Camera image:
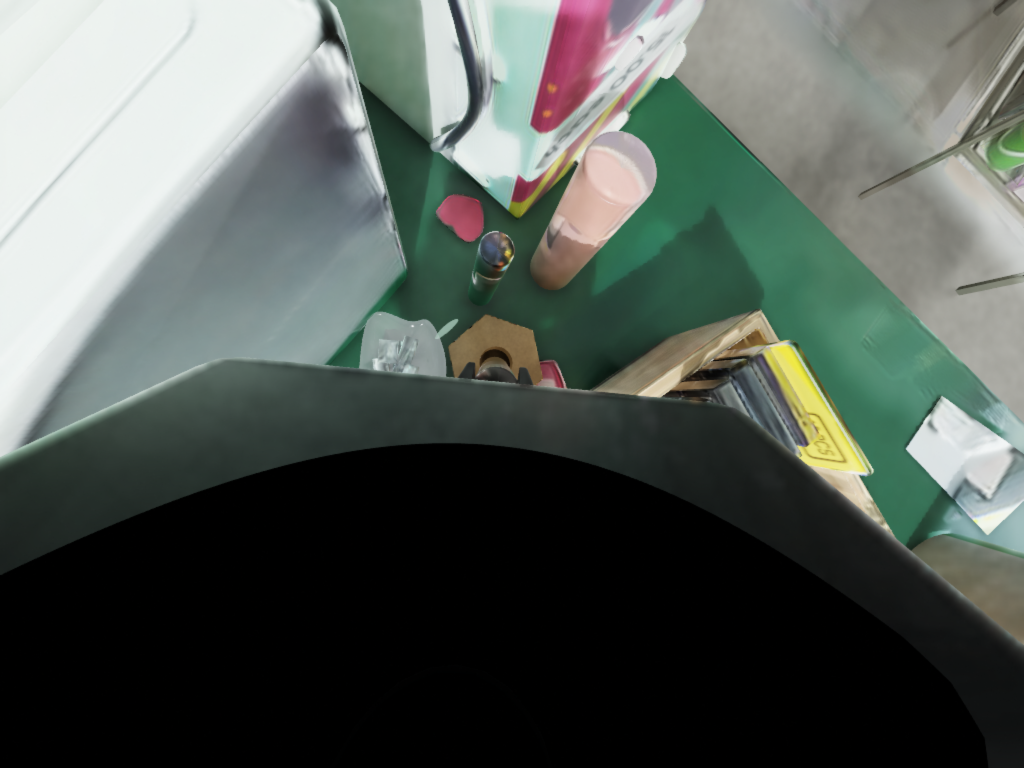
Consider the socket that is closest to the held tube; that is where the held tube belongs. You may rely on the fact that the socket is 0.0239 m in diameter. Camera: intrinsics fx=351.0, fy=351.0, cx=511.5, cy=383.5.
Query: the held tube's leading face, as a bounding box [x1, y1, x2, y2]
[480, 356, 508, 385]
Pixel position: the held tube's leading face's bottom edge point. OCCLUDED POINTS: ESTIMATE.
(494, 385)
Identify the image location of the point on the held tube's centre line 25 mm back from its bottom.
(494, 374)
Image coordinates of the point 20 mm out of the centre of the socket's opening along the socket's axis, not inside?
(498, 360)
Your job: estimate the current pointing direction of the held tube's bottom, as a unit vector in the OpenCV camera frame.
[-0.05, -0.12, 0.99]
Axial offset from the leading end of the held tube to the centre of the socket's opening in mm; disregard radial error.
Unclear when looking along the axis: about 1 to 28 mm. A side view would help.
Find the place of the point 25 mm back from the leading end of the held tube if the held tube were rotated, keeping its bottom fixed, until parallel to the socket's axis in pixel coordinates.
(497, 368)
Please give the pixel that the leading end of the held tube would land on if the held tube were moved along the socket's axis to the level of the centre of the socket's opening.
(493, 372)
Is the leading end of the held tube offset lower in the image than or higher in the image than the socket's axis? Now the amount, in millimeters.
Lower, 7 mm
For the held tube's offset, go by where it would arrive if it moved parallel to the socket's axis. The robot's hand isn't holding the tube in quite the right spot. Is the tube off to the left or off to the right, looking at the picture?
It's off to the left.
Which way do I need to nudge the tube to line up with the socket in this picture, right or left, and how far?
Right, 2 mm
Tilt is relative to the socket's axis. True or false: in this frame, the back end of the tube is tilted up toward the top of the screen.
False
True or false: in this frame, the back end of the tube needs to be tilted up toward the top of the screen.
True
